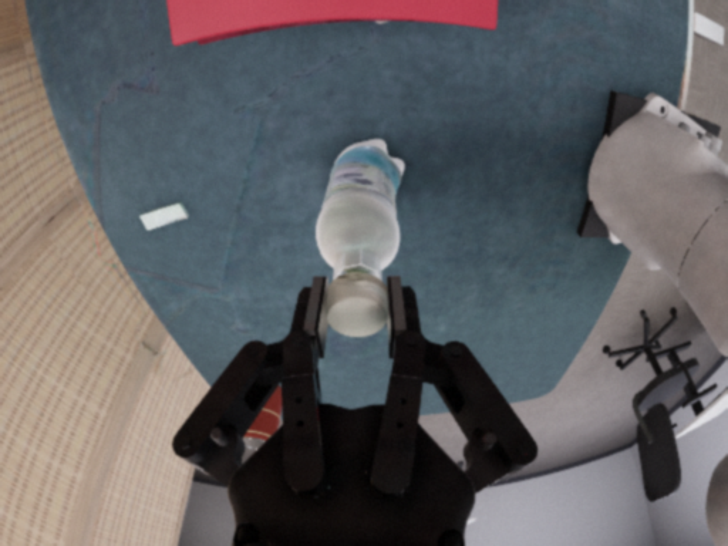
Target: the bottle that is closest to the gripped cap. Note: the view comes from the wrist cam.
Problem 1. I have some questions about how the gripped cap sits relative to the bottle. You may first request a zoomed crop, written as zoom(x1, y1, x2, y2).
zoom(270, 230, 420, 380)
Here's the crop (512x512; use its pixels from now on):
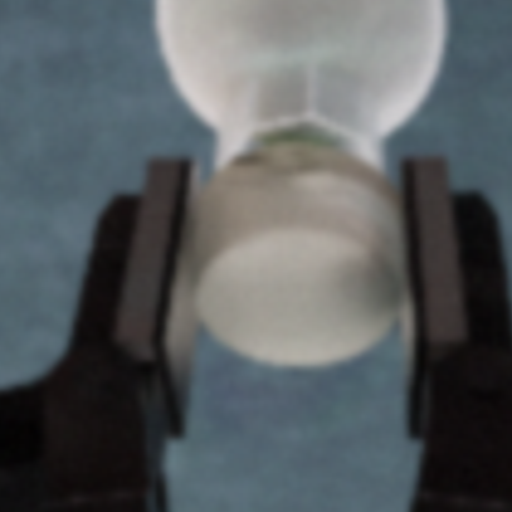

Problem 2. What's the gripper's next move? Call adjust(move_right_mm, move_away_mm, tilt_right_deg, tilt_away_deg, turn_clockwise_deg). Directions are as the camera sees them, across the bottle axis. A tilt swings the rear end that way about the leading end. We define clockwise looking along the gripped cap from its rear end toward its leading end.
adjust(-0.1, -1.9, 0, -1, 0)
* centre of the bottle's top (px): (301, 177)
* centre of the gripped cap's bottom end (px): (300, 220)
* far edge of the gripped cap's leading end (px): (297, 288)
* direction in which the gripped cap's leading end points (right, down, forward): [0.02, -0.66, 0.75]
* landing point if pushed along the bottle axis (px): (301, 186)
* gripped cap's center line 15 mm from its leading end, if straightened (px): (297, 293)
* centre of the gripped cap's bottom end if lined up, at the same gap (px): (299, 211)
